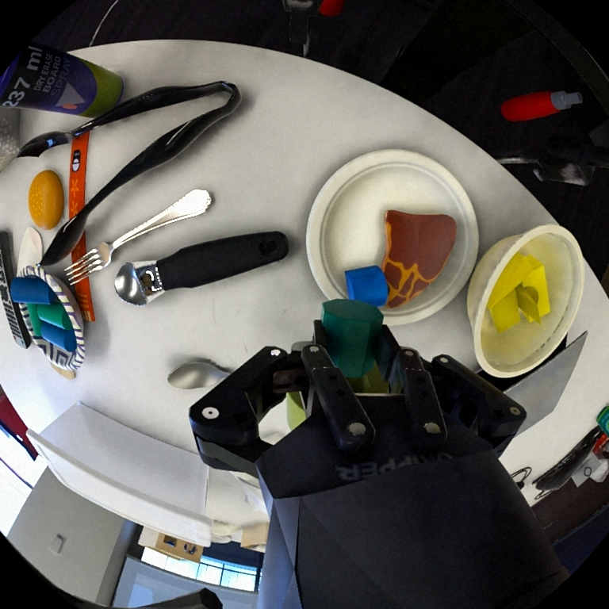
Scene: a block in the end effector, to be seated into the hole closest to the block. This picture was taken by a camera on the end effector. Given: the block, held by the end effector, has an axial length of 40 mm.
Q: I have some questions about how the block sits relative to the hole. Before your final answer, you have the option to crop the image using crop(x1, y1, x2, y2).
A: crop(260, 290, 400, 430)
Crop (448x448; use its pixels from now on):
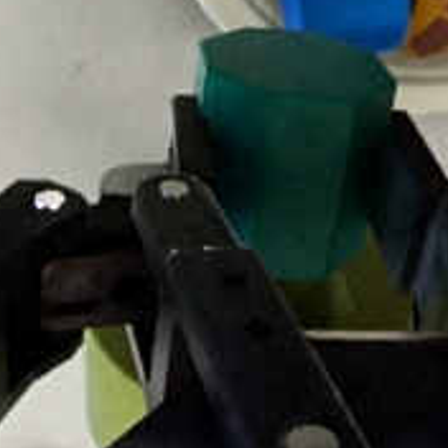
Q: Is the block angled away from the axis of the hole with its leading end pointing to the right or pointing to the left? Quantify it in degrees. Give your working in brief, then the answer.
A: Leading end at [270, 231]
30 mm back along its center line: [290, 104]
If it were straight, that would be at [286, 109]
The difference has a component of 4.2 px to the right
At about 5.01 px/mm, that's 4.2 / 5.01 = 0.8 mm
Its rear end leans asin(0.8 / 30) = 2° that way, so its leading end points to the left
So: Left, 2 deg
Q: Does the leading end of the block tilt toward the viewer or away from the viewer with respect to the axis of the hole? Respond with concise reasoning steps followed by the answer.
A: If it were straight, the block would be seen about 53° from end-on
It's seen about 58° from end-on
Its rear end leans 58 - 53 = 5° away from the viewer, so its leading end points toward the viewer
So: Toward
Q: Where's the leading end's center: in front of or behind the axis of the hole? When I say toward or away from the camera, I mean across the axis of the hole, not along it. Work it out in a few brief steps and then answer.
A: Leading end at [270, 231], hole at [261, 288]
Gap along the axis ≈ 18.3 mm
Pushed straight in, it lands at [261, 294]
Its miss has a component of 6.2 px toward the viewer
Scale that way ≈ 2.83 px/mm
Offset = 6.2 / 2.83 = 2.2 mm
So: In front
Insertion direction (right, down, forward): [-0.03, 0.91, 0.42]
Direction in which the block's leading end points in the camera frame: [-0.07, 0.93, 0.35]
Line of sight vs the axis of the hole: 49 deg
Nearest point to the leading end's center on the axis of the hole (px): [269, 224]
